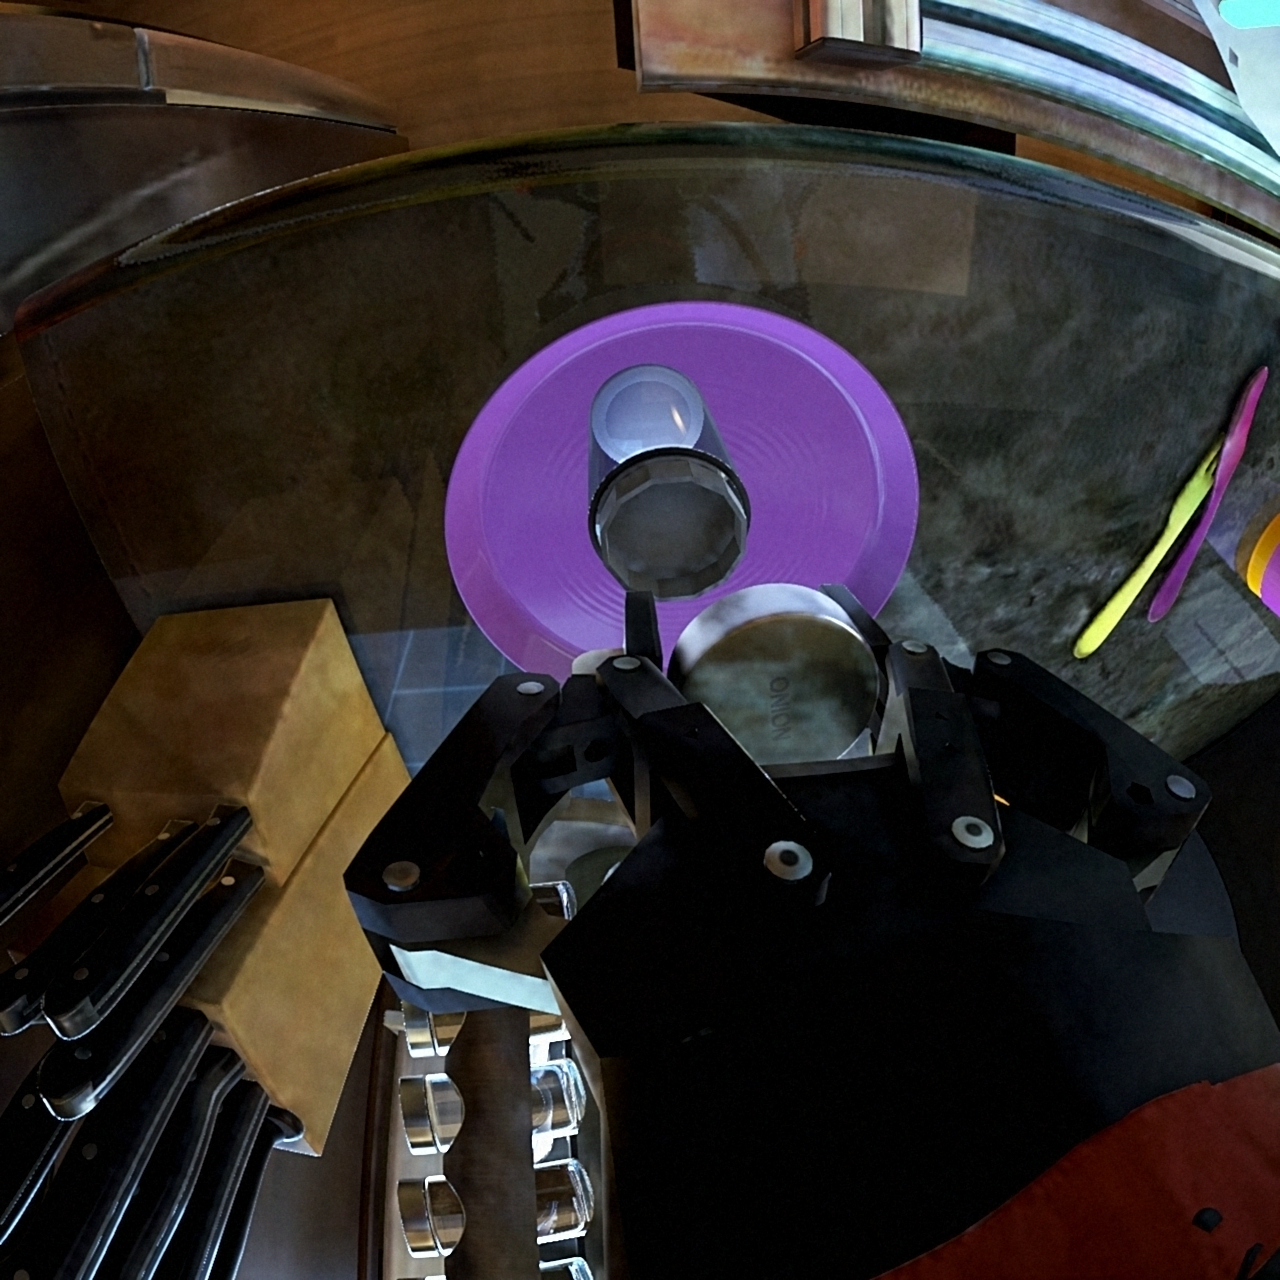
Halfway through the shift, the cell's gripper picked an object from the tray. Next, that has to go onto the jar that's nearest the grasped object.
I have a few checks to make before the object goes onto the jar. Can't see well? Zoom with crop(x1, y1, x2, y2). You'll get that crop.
crop(470, 410, 860, 800)
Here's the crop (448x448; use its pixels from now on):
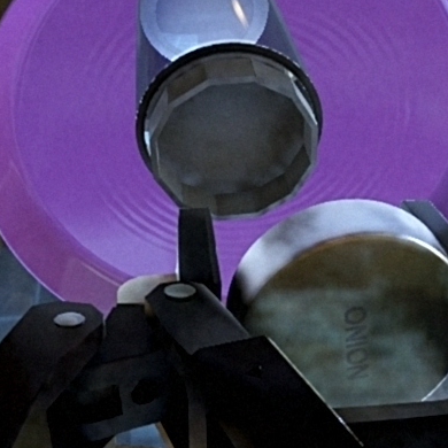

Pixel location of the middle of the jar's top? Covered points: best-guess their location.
(235, 152)

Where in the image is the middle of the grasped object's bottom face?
(340, 303)

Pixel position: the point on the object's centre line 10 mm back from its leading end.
(352, 334)

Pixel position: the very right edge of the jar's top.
(318, 130)

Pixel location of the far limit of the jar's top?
(254, 217)

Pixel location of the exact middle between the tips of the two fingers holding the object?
(302, 239)

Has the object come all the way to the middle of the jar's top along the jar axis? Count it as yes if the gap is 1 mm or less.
No

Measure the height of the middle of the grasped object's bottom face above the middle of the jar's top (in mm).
38

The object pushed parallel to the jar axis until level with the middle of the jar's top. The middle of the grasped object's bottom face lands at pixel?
(304, 187)

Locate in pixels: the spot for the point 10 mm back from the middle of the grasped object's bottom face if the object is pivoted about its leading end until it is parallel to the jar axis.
(351, 342)

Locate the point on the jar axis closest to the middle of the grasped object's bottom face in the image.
(258, 268)

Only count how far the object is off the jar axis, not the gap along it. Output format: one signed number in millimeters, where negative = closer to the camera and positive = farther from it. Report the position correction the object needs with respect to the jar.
-14

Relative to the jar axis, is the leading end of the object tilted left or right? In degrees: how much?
3° left

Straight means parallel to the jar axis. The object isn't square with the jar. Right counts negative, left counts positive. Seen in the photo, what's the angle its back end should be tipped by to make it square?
3°

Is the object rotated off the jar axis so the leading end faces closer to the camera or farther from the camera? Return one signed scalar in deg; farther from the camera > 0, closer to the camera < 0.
10
